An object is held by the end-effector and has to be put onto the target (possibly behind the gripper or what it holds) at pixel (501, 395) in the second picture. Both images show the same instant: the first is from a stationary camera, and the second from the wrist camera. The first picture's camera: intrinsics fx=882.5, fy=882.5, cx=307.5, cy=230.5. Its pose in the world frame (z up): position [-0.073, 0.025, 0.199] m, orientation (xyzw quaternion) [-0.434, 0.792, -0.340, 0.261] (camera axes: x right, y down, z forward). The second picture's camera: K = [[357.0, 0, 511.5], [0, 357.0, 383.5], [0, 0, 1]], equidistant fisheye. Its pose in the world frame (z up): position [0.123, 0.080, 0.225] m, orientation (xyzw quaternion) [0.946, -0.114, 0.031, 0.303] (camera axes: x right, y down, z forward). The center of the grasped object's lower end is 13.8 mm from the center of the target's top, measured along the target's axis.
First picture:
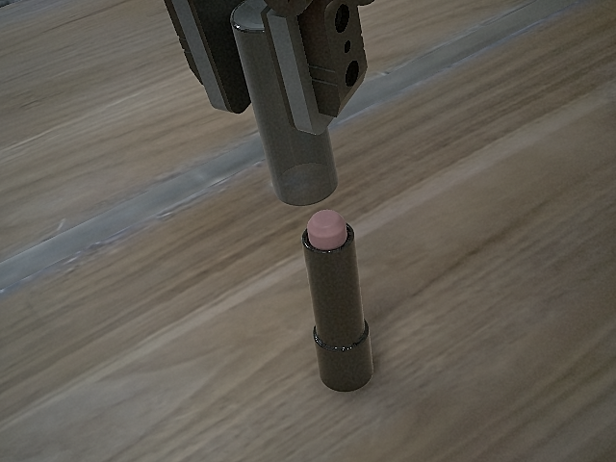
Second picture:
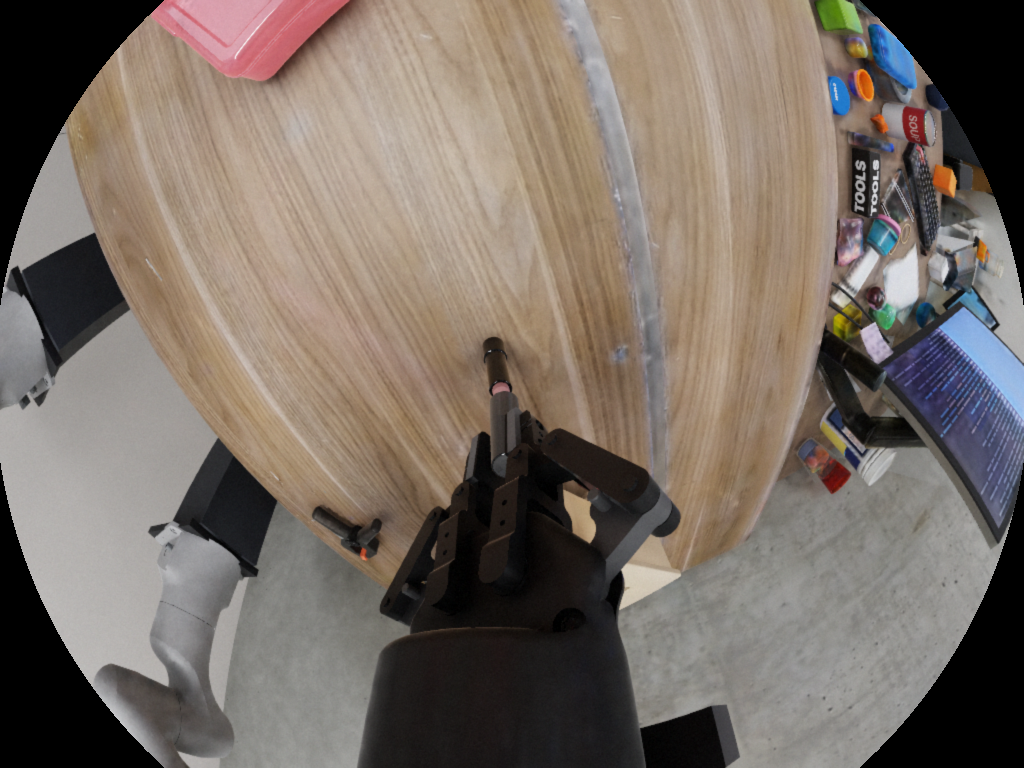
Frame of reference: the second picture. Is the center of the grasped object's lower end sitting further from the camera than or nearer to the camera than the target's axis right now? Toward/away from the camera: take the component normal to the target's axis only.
nearer
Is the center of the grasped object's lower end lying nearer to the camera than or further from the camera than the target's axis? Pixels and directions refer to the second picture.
nearer
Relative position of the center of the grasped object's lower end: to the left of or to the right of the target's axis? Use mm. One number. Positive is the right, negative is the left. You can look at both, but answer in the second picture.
0.6
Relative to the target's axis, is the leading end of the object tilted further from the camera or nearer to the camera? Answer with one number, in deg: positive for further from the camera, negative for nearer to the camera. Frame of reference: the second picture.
5
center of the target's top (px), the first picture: x=325, y=217
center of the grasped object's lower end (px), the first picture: x=306, y=183
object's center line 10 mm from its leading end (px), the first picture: x=300, y=157
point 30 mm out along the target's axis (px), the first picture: x=313, y=132
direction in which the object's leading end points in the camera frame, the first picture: [0.17, 0.70, 0.69]
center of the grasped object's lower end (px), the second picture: x=504, y=403
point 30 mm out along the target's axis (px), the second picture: x=507, y=425
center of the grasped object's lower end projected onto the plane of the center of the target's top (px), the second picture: x=501, y=390
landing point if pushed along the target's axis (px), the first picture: x=311, y=221
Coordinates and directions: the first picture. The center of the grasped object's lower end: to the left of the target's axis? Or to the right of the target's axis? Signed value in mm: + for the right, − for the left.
-4.1
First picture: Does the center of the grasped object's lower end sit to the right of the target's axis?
no
